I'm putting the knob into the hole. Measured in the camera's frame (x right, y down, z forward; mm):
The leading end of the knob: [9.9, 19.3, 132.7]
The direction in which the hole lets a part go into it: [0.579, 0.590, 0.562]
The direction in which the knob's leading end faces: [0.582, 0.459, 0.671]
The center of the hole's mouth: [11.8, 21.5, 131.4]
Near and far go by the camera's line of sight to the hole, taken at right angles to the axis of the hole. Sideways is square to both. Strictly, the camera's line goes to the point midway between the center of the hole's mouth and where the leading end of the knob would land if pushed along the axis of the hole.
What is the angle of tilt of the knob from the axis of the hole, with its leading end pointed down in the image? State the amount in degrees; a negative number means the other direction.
-6
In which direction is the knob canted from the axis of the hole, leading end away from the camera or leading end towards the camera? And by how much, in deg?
Away, 8°
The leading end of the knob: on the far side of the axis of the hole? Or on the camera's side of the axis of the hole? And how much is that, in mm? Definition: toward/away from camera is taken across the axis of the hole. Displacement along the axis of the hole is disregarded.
Far side, 3 mm
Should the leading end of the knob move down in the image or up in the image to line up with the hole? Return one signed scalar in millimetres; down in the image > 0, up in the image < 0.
0
